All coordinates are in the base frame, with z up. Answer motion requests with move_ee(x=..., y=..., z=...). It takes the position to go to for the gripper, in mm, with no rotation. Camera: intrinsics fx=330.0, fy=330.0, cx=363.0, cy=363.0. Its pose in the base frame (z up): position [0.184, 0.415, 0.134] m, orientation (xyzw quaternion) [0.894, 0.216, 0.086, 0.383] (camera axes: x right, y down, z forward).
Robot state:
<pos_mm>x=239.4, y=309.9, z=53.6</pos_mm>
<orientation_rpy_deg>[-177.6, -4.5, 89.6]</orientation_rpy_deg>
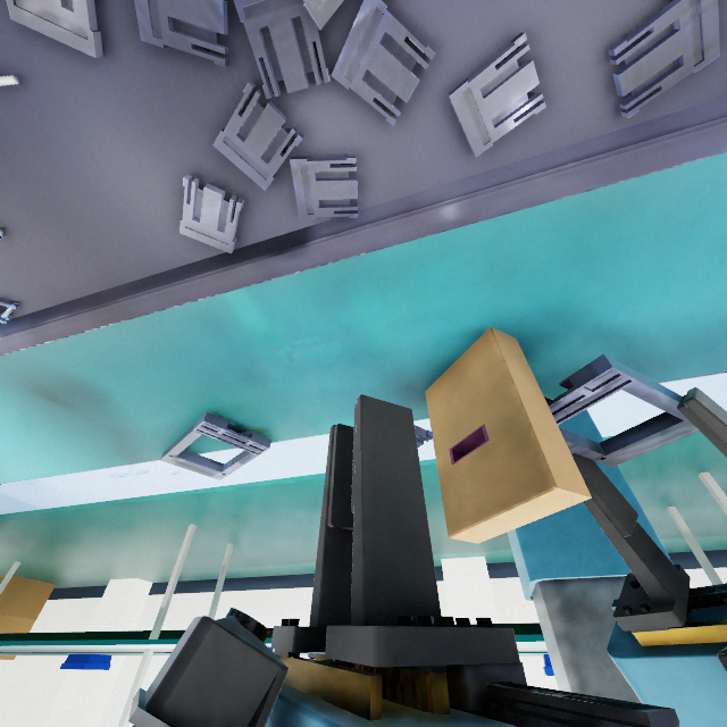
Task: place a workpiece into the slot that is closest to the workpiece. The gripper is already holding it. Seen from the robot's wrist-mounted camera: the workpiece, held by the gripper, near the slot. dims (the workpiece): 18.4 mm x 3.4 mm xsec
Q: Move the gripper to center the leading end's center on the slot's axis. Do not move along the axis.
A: move_ee(x=239.4, y=311.4, z=48.1)
